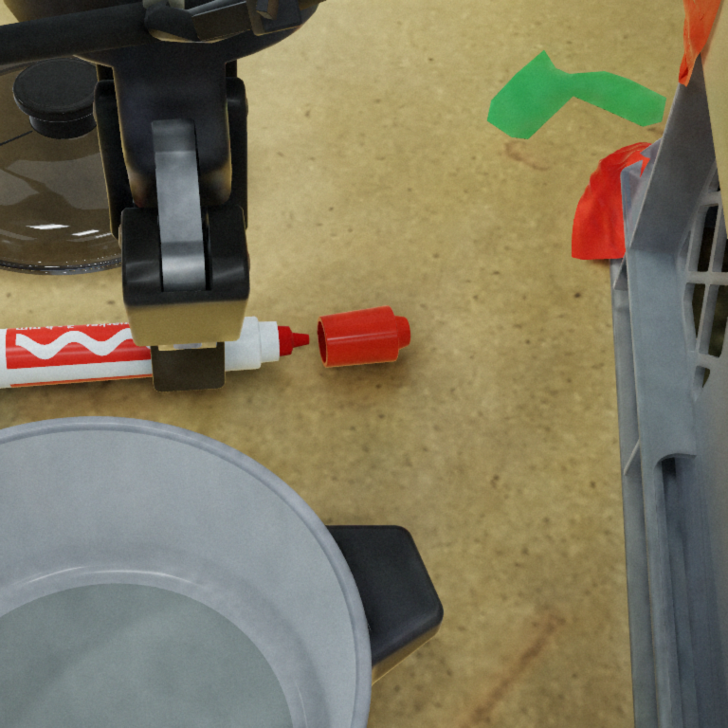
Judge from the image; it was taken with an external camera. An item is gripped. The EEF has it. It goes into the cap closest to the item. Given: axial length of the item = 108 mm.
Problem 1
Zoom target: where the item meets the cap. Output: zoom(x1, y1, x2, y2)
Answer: zoom(220, 270, 360, 410)
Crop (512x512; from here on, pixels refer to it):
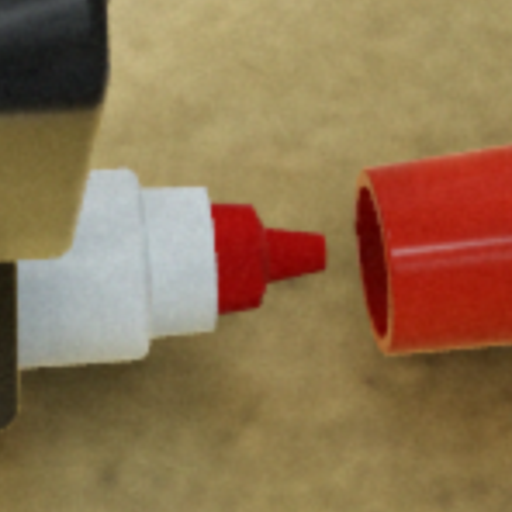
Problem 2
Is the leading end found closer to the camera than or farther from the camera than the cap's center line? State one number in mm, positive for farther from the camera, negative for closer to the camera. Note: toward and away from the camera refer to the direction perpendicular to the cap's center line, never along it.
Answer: -1
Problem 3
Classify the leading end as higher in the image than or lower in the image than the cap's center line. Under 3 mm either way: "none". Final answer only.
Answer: none
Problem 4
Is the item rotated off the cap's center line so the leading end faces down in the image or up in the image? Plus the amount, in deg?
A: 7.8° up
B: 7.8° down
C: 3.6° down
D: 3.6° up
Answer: C
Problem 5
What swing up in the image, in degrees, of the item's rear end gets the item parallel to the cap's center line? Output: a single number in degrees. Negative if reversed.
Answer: -3.6
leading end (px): [324, 252]
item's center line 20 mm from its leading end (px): [91, 266]
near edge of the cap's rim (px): [386, 260]
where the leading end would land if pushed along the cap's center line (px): [373, 245]
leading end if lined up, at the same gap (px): [324, 268]
